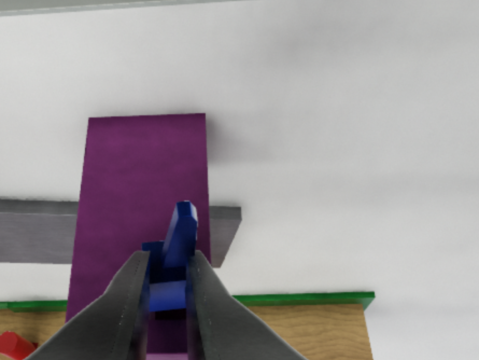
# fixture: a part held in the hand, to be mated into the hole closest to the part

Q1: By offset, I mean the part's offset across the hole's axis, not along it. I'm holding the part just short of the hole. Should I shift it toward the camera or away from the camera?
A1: I should shift it toward the camera.

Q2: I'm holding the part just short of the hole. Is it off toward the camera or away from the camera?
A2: It's off away from the camera.

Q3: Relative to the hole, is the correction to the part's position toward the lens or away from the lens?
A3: Toward the lens

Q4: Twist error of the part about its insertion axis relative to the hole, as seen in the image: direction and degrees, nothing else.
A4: counterclockwise 6.1°

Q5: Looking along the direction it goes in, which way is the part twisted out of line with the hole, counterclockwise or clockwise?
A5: It's twisted 6.1° counterclockwise out of line.

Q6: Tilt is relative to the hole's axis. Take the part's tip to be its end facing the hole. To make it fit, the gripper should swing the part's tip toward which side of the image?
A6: Right

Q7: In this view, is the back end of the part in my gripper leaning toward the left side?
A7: No

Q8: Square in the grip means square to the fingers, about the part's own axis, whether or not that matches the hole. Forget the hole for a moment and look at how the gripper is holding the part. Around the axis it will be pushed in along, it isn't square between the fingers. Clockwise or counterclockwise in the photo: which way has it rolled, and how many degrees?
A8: counterclockwise, 6.7 degrees

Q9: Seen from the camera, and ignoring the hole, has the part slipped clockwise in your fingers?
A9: No

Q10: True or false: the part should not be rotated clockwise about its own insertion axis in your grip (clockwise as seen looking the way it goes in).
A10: False
